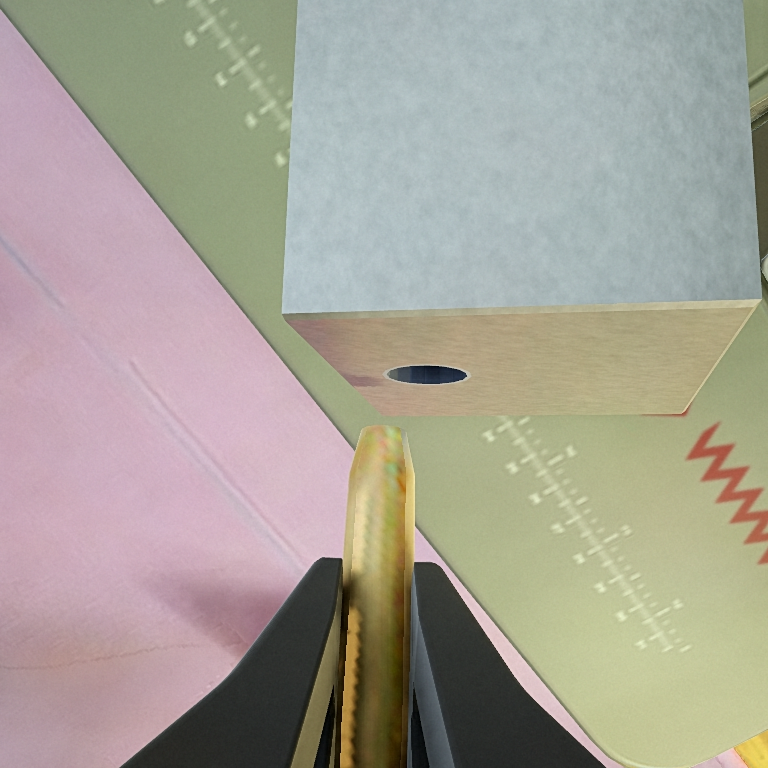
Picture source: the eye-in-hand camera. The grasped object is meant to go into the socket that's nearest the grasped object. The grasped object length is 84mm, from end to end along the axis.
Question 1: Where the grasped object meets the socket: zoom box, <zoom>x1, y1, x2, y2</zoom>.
<zoom>80, 270, 530, 720</zoom>
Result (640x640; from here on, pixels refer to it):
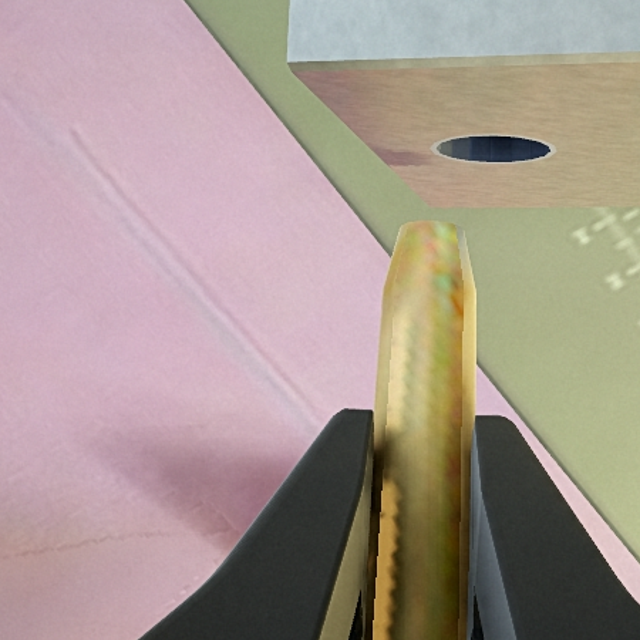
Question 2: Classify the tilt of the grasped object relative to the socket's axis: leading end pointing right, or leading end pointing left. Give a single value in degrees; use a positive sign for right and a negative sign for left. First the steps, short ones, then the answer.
Leading end at [432, 221]
30 mm back along its center line: [418, 557]
If it were straight, that would be at [423, 556]
The difference has a component of 4.1 px left
At about 11.48 px/mm, that's 4.1 / 11.48 = 0.4 mm
Its tail end leans asin(0.4 / 30) = 1° that way, so its leading end points right
Answer: 1
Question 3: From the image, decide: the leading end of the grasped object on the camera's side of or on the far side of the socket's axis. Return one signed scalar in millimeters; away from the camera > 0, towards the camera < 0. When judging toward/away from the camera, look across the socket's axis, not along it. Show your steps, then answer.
Leading end at [432, 221], socket at [493, 149]
Gap along the axis ≈ 5.9 mm
Pushed straight in, it lands at [433, 159]
Its miss has a component of 11.2 px away from the camera
Scale that way ≈ 2.38 px/mm
Offset = 11.2 / 2.38 = 4.7 mm
Answer: 4.7
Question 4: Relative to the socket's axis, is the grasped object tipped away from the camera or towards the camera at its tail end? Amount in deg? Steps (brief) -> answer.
If it were straight, the grasped object would be seen about 80° from end-on
It's seen about 74° from end-on
Its tail end leans 80 - 74 = 6° towards the camera, so its leading end points away from the camera
Answer: Towards, 6°
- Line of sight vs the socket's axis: 77°
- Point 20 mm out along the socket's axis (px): [489, 372]
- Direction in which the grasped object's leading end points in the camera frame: [0.04, -0.95, 0.32]
